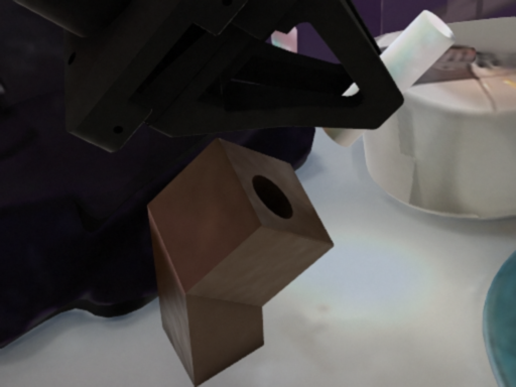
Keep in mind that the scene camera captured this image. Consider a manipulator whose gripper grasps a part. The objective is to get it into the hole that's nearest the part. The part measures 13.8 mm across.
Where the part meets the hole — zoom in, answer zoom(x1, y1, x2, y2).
zoom(180, 20, 480, 320)
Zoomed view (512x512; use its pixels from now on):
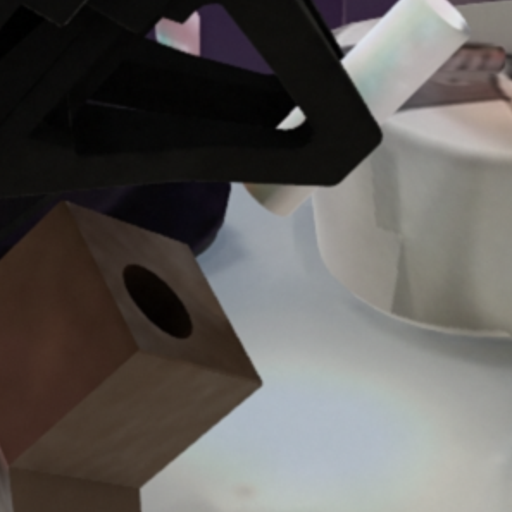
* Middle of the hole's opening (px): (157, 301)
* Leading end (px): (264, 191)
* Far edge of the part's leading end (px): (274, 182)
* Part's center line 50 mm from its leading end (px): (443, 9)
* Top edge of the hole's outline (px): (125, 265)
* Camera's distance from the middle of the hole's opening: 33.4 cm
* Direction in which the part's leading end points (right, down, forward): [-0.61, 0.63, 0.47]
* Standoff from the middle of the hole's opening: 31 mm
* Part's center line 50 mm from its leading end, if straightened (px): (456, 16)
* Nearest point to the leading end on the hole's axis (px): (267, 202)
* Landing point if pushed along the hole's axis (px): (155, 289)

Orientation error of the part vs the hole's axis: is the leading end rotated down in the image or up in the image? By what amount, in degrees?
Down, 2.9 degrees

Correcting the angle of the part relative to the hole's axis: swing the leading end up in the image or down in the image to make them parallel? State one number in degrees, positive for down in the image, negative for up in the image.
-2.9

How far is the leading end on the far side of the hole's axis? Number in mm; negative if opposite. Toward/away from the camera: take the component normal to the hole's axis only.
3

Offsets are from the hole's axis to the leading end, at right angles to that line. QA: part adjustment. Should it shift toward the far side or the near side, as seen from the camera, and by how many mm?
Near side, 3 mm

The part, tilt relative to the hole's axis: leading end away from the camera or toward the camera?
Away
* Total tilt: 5.3 degrees
